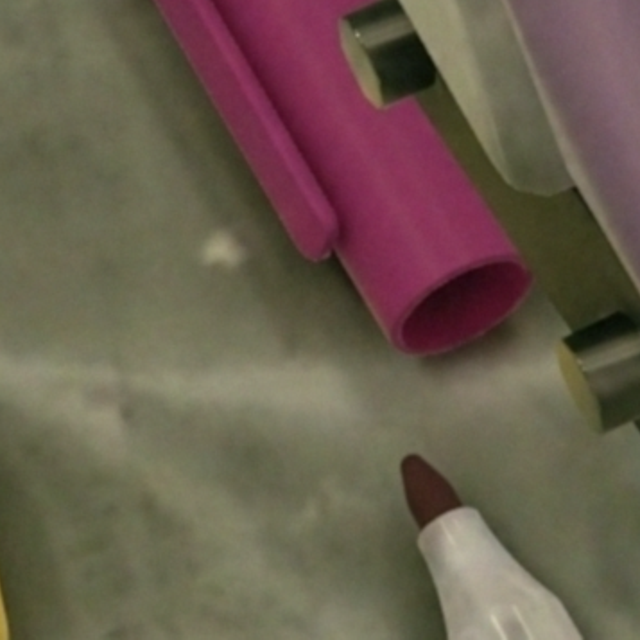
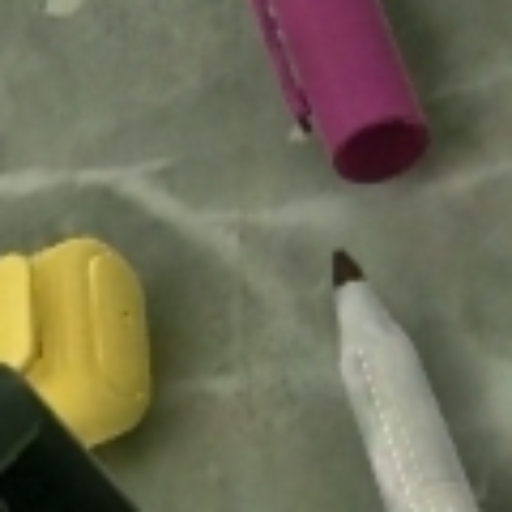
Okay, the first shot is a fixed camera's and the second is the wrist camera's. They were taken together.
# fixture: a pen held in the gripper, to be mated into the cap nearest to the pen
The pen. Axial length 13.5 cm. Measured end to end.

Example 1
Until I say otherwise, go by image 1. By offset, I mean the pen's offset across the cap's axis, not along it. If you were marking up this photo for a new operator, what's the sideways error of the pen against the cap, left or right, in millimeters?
Left, 8.1 mm
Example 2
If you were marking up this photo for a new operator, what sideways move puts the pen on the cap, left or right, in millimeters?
Right, 8.1 mm
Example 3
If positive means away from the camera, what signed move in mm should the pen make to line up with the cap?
+2.1 mm
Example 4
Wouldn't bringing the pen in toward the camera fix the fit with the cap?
No
